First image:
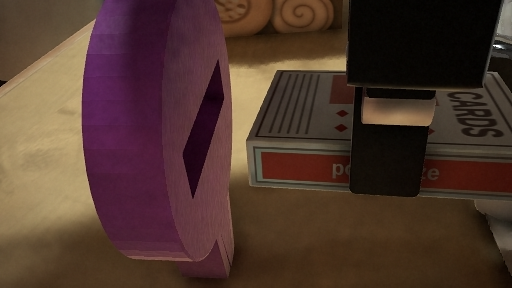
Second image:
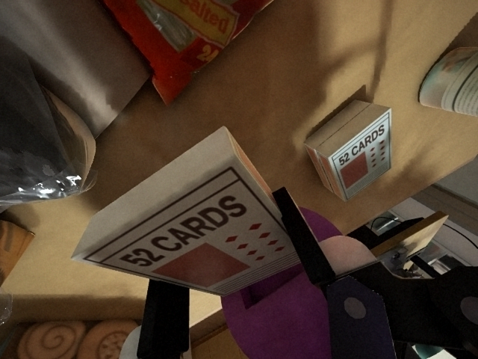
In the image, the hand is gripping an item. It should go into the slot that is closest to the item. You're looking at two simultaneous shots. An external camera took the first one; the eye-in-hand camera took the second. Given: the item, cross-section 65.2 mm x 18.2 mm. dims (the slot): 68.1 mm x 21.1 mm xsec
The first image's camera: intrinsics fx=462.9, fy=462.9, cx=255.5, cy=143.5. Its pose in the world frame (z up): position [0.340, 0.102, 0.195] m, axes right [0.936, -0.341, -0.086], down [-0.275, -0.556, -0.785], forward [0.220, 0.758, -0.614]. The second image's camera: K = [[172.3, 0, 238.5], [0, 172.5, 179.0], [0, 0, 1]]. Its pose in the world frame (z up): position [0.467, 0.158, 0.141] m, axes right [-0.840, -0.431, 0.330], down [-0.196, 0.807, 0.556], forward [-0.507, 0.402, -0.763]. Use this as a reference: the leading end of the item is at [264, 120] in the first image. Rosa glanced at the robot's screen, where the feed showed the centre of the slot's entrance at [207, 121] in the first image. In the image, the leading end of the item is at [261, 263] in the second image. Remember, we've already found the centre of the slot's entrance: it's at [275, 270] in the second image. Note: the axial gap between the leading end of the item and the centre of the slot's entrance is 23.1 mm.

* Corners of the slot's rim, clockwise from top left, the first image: [218, 57], [224, 98], [192, 200], [182, 154]
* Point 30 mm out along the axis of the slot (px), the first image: [282, 120]
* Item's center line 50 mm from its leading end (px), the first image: [397, 124]
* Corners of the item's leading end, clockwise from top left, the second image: [219, 269], [299, 230], [314, 257], [223, 297]
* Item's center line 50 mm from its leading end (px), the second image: [217, 236]
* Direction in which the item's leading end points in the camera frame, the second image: [0.50, 0.58, 0.65]
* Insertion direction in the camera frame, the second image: [0.56, 0.53, 0.63]
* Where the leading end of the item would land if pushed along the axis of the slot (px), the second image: [276, 270]
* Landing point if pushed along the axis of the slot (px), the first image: [206, 121]
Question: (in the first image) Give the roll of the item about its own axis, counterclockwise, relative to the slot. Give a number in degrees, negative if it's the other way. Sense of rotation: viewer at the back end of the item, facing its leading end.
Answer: -8.1
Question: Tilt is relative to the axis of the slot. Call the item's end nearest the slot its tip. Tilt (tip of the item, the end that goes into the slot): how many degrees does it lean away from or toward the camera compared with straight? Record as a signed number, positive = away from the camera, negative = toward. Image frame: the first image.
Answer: 3.6°
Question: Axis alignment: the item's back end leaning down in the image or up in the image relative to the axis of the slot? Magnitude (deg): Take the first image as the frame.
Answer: Down, 2.2 degrees
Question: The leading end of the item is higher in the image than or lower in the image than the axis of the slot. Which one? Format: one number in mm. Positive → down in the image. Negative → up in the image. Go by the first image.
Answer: 0
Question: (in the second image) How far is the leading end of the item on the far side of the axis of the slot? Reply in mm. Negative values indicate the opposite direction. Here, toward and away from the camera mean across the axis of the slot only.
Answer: 0
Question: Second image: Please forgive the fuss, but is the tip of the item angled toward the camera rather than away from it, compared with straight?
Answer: No
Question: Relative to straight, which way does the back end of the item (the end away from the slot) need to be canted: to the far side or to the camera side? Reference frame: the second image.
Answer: Far side
